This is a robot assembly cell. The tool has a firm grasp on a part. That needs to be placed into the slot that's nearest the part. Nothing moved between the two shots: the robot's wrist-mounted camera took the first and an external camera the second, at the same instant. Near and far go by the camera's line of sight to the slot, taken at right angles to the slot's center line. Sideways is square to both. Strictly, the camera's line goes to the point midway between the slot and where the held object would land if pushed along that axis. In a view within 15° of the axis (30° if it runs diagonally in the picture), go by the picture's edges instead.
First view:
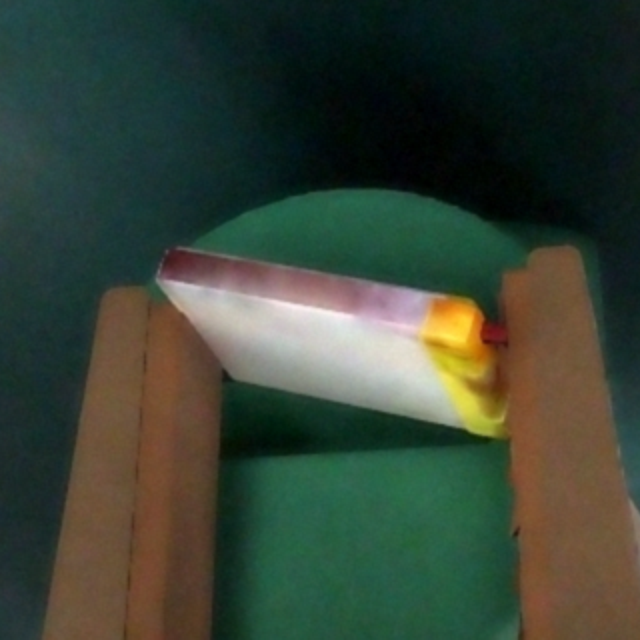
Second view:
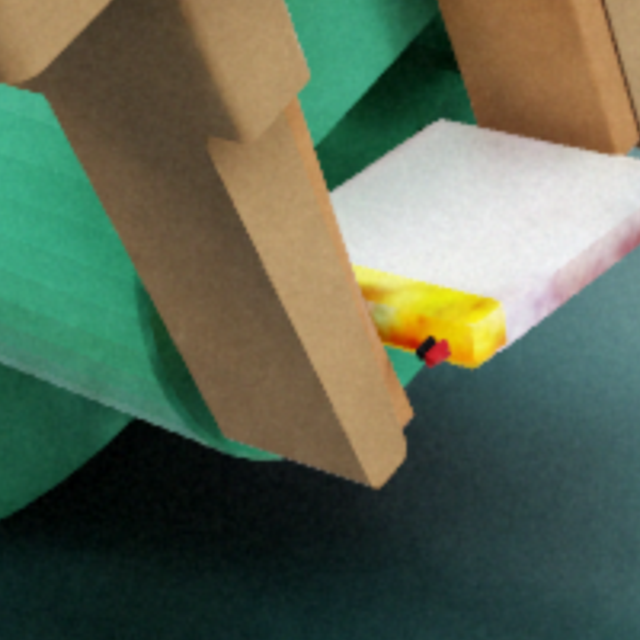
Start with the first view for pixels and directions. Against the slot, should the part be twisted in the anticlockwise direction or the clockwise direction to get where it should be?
anticlockwise
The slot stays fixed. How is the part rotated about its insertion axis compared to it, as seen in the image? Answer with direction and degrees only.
clockwise 17 degrees
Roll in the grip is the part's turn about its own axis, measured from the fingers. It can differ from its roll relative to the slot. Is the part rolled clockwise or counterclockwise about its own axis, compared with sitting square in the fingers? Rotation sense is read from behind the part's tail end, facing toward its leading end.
Clockwise
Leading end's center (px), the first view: [371, 393]
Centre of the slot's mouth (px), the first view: [329, 413]
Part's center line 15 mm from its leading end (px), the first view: [334, 315]
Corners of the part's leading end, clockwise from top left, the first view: [242, 345], [524, 402], [513, 445], [227, 384]
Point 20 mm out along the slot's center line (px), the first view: [277, 309]
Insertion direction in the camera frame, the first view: [0.25, 0.59, 0.77]
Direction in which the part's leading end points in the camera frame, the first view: [0.26, 0.59, 0.76]
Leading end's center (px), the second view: [331, 205]
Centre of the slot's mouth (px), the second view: [352, 155]
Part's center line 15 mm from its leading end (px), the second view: [501, 258]
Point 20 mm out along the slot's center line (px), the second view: [580, 226]
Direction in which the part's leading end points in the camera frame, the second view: [-0.70, -0.26, 0.67]
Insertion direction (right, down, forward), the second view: [-0.69, -0.27, 0.68]
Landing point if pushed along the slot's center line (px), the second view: [325, 203]
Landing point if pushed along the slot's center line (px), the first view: [372, 395]
